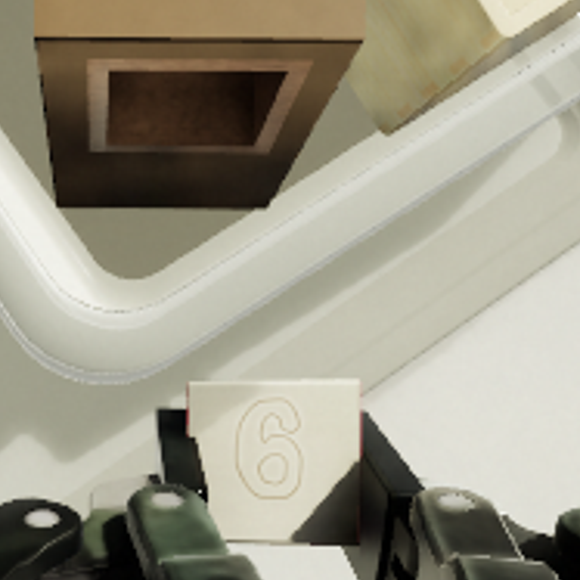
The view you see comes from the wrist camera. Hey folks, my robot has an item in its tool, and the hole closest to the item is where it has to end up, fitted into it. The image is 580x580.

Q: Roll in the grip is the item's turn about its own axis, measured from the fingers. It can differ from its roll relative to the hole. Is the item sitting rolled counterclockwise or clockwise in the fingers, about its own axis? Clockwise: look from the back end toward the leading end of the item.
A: counterclockwise

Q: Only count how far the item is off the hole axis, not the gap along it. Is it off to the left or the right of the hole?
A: right

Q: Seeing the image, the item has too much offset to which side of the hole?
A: The right

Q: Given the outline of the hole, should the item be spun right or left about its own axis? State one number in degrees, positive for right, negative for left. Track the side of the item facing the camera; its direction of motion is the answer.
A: +9

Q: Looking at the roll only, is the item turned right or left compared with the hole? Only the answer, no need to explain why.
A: left

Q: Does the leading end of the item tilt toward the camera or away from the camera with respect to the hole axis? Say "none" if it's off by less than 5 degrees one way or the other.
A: none

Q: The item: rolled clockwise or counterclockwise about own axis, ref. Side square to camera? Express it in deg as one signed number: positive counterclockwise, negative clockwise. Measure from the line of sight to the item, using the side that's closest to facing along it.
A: -3
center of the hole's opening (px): (188, 111)
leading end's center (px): (268, 390)
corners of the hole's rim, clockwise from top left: (108, 69), (287, 71), (254, 146), (106, 145)
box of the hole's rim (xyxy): [106, 69, 287, 146]
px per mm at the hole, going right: 4.8
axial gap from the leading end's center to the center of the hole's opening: 59.0 mm
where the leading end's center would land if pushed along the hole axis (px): (267, 103)
